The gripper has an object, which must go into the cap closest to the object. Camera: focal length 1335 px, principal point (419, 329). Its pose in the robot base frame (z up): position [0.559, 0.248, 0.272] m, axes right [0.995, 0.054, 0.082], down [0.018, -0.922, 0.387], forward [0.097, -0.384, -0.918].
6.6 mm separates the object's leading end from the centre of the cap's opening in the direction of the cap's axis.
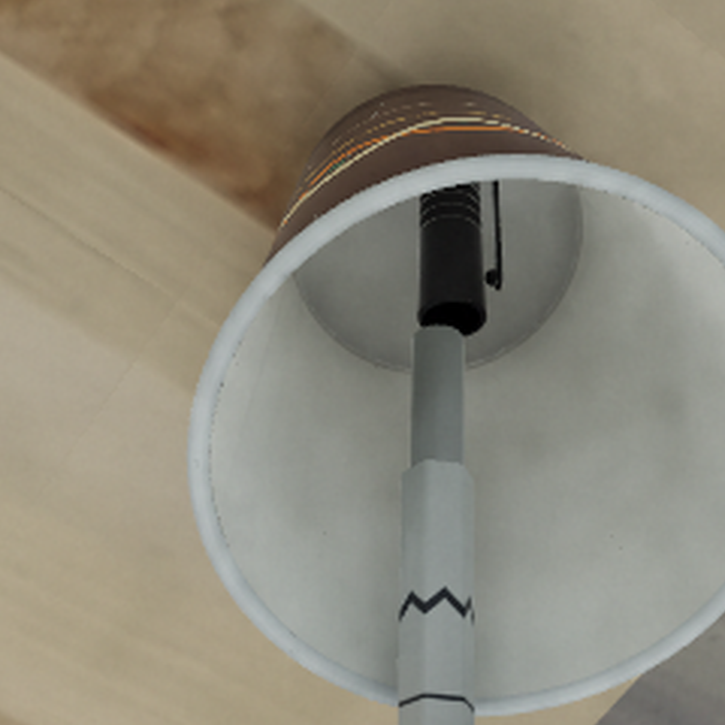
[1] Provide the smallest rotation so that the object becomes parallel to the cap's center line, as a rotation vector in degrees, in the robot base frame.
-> [0, 1, 0]
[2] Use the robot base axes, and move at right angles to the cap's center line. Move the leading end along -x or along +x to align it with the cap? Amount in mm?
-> +x, 2.9 mm
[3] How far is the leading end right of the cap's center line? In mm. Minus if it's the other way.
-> -2.5
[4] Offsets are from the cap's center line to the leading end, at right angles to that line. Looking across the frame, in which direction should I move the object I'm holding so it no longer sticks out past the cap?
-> To the right.
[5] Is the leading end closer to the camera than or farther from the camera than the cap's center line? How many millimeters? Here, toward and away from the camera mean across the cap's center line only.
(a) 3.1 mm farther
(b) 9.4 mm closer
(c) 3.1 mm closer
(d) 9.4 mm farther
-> c
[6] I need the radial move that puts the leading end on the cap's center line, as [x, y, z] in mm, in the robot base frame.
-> [2.9, -2.4, -1.4]
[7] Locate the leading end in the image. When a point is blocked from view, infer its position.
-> (437, 340)
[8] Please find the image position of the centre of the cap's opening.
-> (452, 319)
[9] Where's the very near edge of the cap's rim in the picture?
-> (452, 301)
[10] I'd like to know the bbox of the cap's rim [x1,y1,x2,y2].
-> [423, 302, 481, 335]
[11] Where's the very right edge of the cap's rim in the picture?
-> (481, 318)
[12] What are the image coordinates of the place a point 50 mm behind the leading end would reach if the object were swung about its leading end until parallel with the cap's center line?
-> (440, 612)
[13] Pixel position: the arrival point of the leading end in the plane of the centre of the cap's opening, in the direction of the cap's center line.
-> (437, 309)
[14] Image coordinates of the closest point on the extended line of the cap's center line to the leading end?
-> (452, 349)
